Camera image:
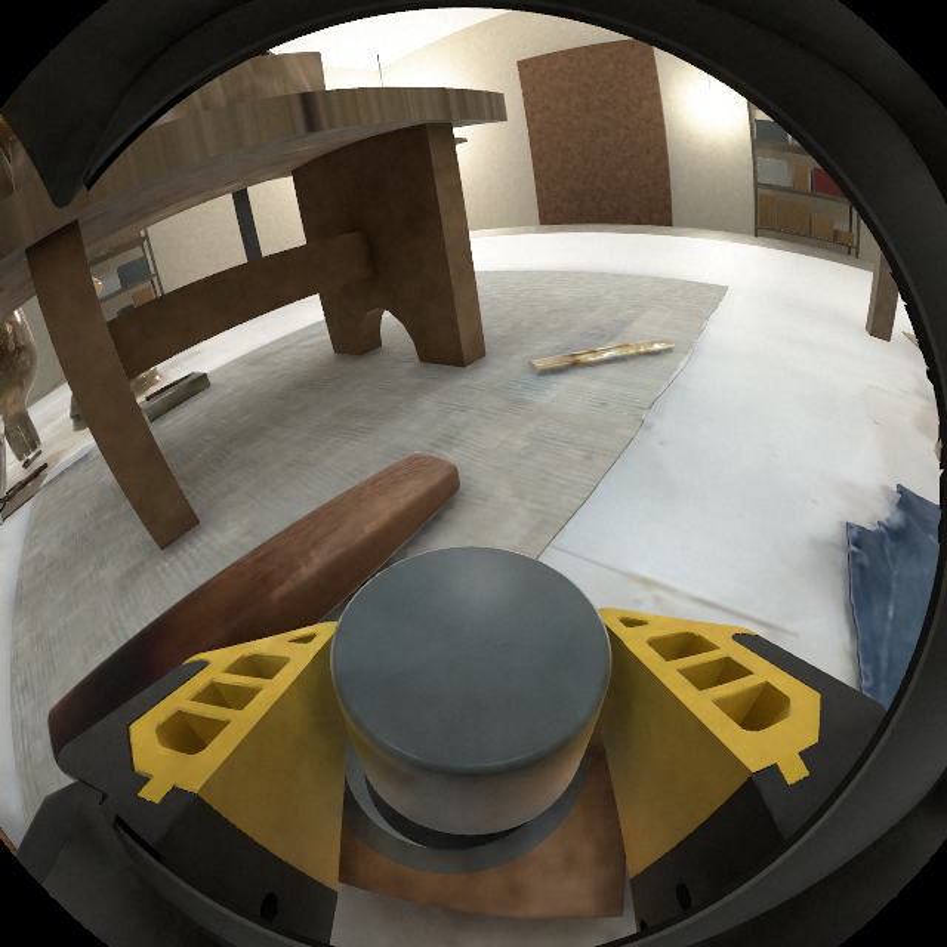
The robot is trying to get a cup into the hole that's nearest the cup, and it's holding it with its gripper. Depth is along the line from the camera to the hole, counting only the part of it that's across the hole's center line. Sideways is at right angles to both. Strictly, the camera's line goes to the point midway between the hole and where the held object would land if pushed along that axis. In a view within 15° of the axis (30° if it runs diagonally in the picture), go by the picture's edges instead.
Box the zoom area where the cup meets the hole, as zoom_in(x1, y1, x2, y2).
zoom_in(260, 527, 680, 947)
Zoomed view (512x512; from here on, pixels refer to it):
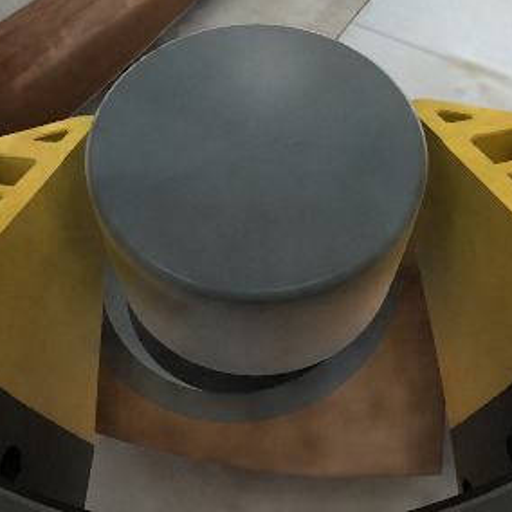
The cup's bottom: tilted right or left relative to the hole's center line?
Left
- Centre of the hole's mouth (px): (230, 263)
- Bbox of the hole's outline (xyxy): [101, 150, 370, 392]
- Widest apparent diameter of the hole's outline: 270 px
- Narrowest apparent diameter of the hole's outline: 240 px
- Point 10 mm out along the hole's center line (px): (221, 249)
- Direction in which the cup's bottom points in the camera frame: [-0.01, 0.84, 0.54]
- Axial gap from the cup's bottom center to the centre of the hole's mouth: 5 mm
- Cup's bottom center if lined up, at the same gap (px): (225, 257)
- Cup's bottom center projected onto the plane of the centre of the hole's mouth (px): (258, 250)
